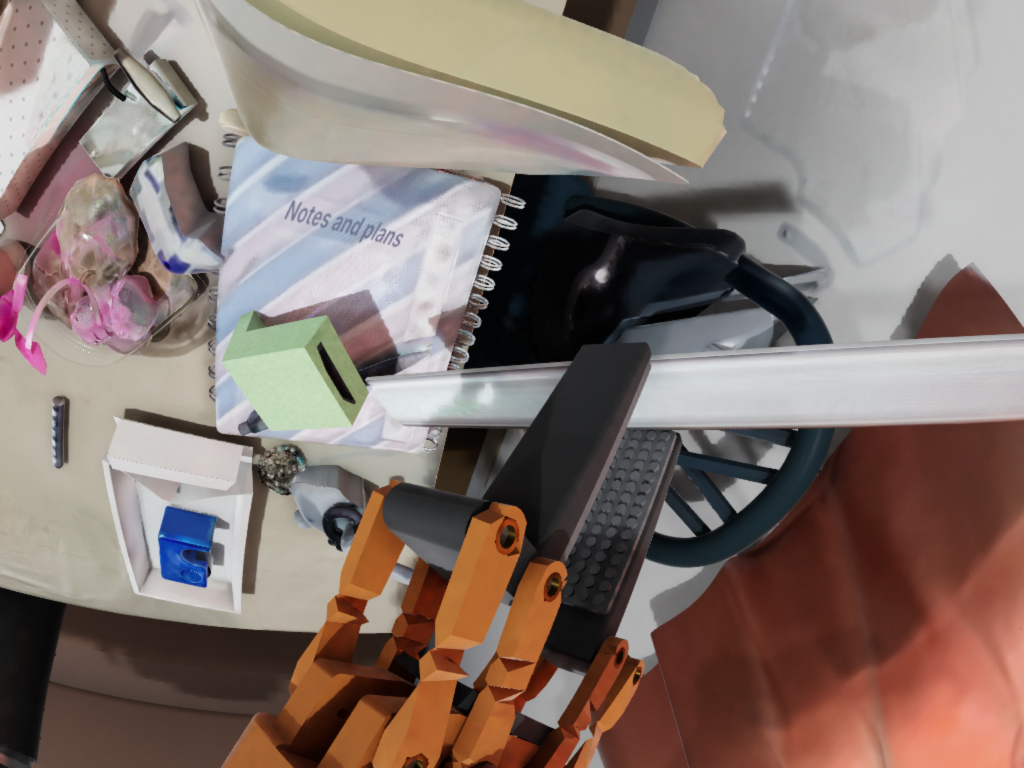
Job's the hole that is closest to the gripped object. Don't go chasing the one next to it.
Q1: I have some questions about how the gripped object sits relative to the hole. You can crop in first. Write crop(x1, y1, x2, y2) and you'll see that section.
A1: crop(200, 120, 630, 550)
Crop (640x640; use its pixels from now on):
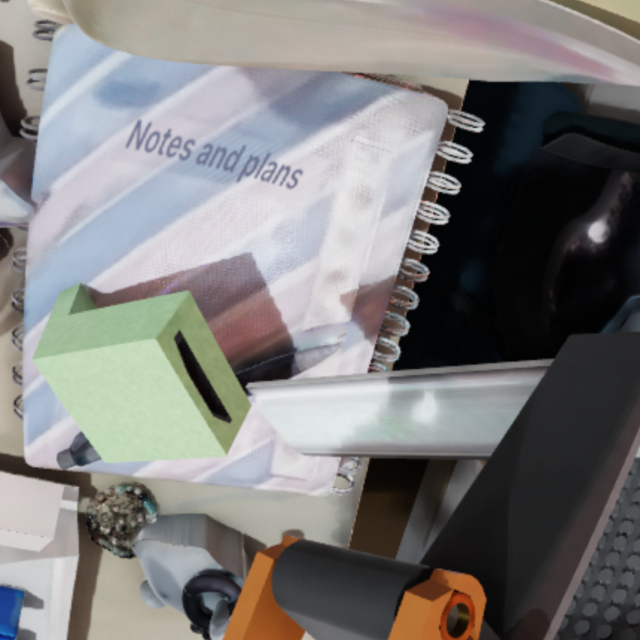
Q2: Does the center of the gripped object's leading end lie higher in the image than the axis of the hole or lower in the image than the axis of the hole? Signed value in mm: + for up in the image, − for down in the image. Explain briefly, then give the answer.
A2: Leading end at (275, 423), hole at (202, 383)
Gap along the axis ≈ 30.5 mm
Pushed straight in, it lands at (195, 429)
Its miss has a component of 44.7 px down in the image
Scale that way ≈ 3.09 px/mm
Offset = 44.7 / 3.09 = 14.5 mm
So: -14.5
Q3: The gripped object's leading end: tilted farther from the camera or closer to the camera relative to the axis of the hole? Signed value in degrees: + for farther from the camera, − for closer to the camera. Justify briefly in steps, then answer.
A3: If it were straight, the gripped object would be seen about 59° from end-on
It's seen about 39° from end-on
Its back end leans 59 - 39 = 20° closer to the camera, so its leading end points farther from the camera
So: +20
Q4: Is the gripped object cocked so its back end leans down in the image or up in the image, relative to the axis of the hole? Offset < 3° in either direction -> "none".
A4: none
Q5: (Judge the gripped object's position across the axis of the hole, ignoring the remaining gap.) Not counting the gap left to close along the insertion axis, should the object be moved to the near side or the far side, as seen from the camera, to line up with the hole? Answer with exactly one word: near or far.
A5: far
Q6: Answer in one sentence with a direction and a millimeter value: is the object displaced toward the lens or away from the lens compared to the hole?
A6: It is displaced 5.8 mm toward the lens.
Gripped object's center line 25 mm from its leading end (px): (331, 422)
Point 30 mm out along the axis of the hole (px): (279, 375)
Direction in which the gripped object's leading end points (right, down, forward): [-0.80, 0.04, 0.59]
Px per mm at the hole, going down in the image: 3.1
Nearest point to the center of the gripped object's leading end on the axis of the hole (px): (280, 374)
